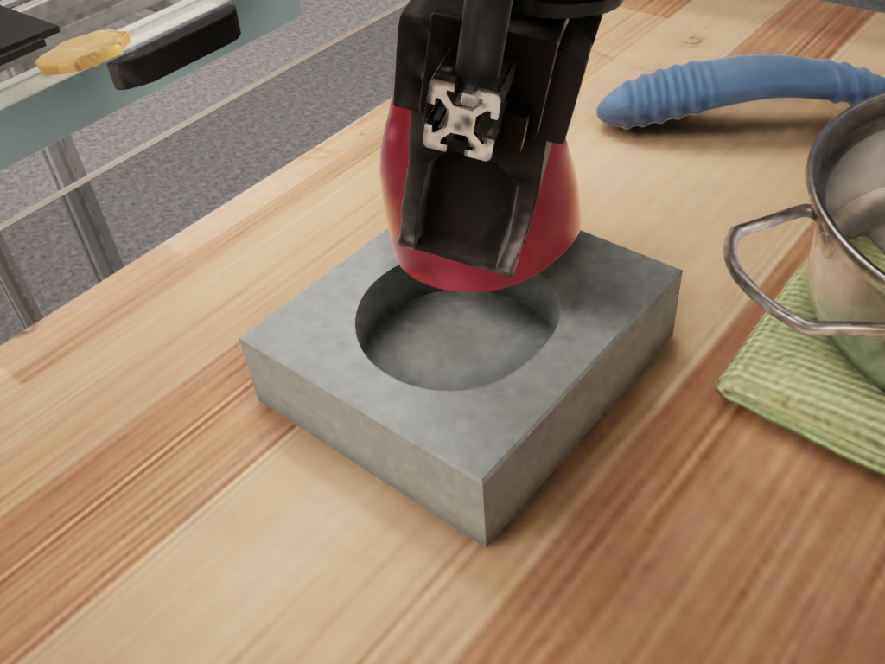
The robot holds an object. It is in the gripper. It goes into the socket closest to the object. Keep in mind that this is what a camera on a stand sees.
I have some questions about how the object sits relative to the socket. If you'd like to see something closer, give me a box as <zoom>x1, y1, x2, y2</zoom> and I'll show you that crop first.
<zoom>280, 50, 660, 430</zoom>
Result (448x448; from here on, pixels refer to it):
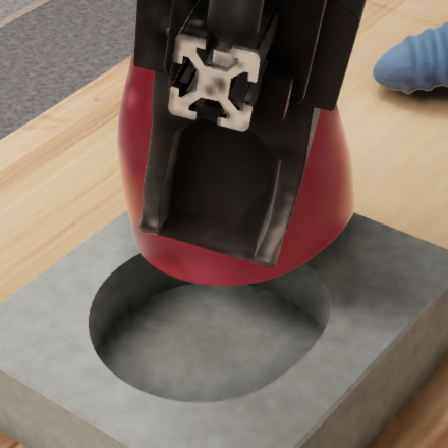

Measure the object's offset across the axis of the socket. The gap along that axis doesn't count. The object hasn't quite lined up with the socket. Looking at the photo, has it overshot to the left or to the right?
It has overshot to the right.

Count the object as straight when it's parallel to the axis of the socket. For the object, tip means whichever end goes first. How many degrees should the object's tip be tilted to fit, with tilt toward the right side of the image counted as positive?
-5°

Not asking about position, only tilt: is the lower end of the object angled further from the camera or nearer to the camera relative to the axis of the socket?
nearer

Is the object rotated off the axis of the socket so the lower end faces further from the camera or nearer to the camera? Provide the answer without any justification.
nearer

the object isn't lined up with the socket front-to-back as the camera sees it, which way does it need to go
forward, toward the camera
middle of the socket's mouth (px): (208, 311)
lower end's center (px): (243, 216)
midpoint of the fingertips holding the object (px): (238, 166)
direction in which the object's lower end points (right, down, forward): [0.15, 0.76, 0.63]
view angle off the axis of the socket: 48°
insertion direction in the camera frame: [0.07, 0.73, 0.68]
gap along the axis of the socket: 5.5 mm
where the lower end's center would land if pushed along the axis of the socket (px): (244, 240)
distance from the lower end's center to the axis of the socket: 21.1 mm
